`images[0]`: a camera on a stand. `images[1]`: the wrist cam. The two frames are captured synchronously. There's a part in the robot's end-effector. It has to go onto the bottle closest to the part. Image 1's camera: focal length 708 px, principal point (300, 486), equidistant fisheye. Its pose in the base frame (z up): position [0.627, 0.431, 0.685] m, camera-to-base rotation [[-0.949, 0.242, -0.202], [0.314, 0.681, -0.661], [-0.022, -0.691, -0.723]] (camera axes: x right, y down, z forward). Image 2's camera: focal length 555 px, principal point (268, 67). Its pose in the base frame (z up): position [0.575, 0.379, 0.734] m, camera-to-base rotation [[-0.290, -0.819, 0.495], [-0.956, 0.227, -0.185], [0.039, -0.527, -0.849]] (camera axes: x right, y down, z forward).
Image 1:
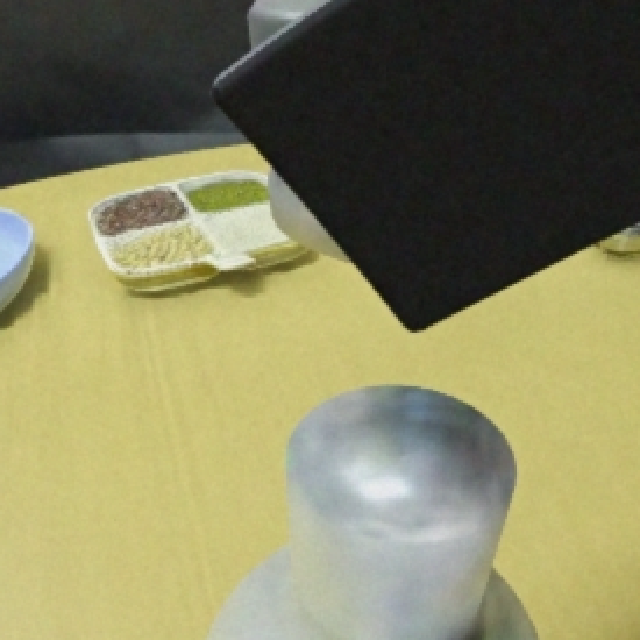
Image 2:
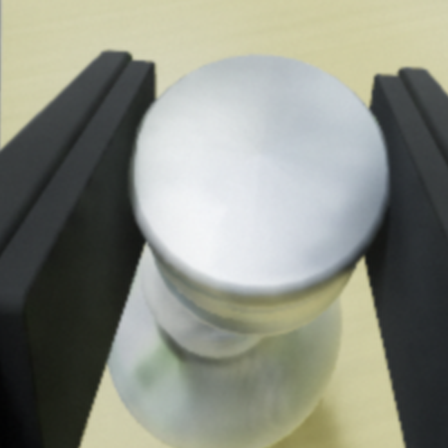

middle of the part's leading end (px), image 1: (416, 210)
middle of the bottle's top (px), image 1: (402, 457)
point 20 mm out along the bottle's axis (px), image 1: (416, 309)
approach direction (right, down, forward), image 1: [0.02, 0.69, 0.72]
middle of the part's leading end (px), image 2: (256, 225)
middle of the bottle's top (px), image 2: (215, 265)
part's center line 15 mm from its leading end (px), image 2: (259, 182)
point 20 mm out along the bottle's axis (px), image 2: (209, 235)
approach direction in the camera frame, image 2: [-0.04, 0.53, 0.85]
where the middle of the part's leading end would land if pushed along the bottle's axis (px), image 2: (253, 268)
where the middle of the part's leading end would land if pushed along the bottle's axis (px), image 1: (399, 417)
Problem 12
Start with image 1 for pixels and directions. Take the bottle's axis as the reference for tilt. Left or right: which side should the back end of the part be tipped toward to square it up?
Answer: Right
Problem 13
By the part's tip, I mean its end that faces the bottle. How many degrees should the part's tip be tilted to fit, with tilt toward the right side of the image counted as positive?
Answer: -3°
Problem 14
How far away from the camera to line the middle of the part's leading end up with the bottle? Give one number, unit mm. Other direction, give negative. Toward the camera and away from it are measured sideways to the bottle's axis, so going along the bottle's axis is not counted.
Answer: -7
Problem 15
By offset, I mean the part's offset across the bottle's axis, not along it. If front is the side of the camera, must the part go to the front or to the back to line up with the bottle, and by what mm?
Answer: To the front, 7 mm.
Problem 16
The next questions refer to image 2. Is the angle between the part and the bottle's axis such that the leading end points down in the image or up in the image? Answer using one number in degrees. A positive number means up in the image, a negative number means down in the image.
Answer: -3
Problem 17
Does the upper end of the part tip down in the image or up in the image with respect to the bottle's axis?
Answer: up
